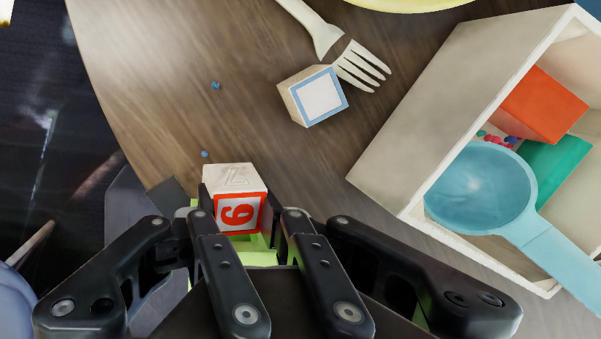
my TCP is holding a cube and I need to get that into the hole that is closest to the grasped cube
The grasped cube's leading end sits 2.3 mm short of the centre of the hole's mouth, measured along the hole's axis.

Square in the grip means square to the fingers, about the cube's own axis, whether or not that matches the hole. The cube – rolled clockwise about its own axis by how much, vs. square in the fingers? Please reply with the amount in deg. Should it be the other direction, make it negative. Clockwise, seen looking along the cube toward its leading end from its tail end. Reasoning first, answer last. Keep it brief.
Across its leading end, its midline runs from (204, 220) to (252, 216)
Square in the fingers, that would run from (203, 218) to (253, 218)
So it's rolled about 6° counterclockwise
Answer: -6
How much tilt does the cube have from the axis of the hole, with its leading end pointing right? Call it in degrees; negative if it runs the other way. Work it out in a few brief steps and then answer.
Leading end at (228, 218)
30 mm back along its center line: (233, 176)
If it were straight, that would be at (232, 176)
The difference has a component of 0.6 px right
At about 1.81 px/mm, that's 0.6 / 1.81 = 0.3 mm
Its tail end leans asin(0.3 / 30) = 1° that way, so its leading end points left
Answer: -1
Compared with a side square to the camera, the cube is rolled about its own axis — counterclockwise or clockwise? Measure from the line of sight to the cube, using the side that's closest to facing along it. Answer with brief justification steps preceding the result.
Across its leading end, its midline runs from (204, 220) to (252, 216)
Square to the camera, that would run from (203, 214) to (253, 221)
So it's rolled about 18° counterclockwise
Answer: Counterclockwise
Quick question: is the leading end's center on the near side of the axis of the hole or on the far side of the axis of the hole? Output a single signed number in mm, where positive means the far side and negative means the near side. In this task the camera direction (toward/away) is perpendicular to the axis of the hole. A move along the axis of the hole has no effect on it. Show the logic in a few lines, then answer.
Leading end at (228, 218), hole at (228, 221)
Gap along the axis ≈ 2.3 mm
Pushed straight in, it lands at (228, 221)
Its miss has a component of 0.7 px to the far side
Scale that way ≈ 1.12 px/mm
Offset = 0.7 / 1.12 = 0.6 mm
Answer: 0.6
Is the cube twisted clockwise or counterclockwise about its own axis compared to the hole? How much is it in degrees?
8 degrees counterclockwise
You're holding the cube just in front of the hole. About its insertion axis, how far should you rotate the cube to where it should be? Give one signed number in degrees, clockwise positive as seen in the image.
+8°
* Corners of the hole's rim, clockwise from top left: (202, 205), (249, 205), (259, 241), (202, 240)
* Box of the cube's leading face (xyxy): [200, 201, 260, 238]
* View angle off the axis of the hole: 48 degrees
